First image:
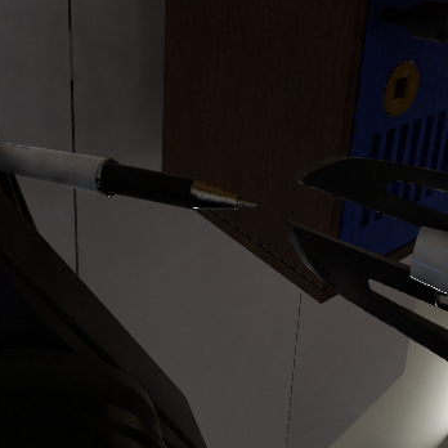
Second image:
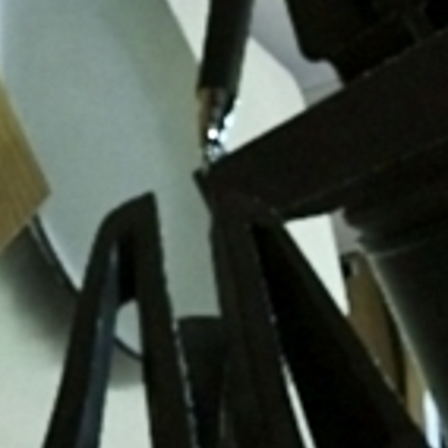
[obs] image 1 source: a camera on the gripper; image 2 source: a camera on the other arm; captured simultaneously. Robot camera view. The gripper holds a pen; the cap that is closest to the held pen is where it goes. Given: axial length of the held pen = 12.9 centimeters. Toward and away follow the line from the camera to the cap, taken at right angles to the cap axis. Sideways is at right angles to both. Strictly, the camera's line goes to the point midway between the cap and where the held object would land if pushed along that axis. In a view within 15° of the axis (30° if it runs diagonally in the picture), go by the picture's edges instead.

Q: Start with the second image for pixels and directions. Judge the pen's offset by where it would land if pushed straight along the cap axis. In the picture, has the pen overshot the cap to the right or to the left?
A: It has overshot to the right.
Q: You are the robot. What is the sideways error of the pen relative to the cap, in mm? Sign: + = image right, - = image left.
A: +2.5 mm
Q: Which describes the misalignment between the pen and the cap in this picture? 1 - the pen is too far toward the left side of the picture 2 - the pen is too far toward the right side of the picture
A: 2
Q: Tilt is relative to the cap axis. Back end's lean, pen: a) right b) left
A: a
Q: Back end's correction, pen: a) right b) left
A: b
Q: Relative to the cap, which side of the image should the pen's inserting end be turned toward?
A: Right
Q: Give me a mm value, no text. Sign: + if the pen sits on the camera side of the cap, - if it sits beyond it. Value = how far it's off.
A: -4.1
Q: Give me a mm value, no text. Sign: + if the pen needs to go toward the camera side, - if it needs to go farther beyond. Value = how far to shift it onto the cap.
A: 4.1
